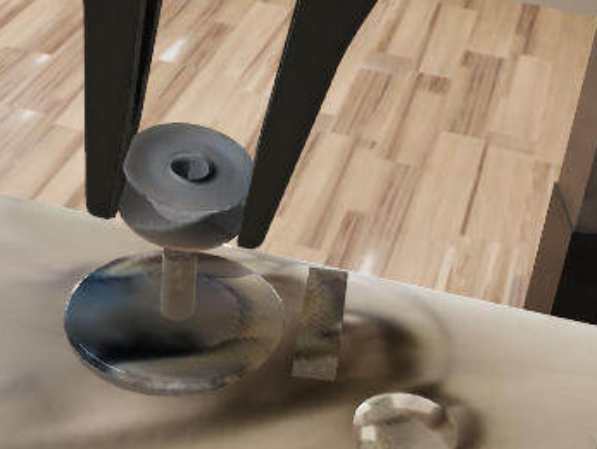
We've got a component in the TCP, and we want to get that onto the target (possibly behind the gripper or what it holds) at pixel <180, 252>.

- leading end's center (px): [182, 205]
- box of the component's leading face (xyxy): [116, 162, 246, 251]
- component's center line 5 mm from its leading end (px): [186, 182]
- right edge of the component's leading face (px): [246, 213]
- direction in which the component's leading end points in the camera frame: [-0.22, 0.71, 0.66]

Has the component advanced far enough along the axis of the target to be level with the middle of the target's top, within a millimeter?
no
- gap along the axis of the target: 8.6 mm
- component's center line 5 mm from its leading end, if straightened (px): [183, 178]
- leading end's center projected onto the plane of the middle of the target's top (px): [180, 249]

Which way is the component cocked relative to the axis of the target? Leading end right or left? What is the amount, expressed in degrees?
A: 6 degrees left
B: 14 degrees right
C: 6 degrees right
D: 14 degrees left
A

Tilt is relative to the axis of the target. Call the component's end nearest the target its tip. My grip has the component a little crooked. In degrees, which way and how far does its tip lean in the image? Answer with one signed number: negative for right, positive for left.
6°

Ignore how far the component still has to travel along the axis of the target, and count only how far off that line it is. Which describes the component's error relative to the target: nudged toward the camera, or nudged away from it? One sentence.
It's nudged away from the camera.

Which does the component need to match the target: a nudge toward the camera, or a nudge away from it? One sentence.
It needs a nudge toward the camera.

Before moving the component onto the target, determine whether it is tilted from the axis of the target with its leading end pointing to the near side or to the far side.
far side

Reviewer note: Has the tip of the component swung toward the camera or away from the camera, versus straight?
The tip has swung 10° away from the camera.
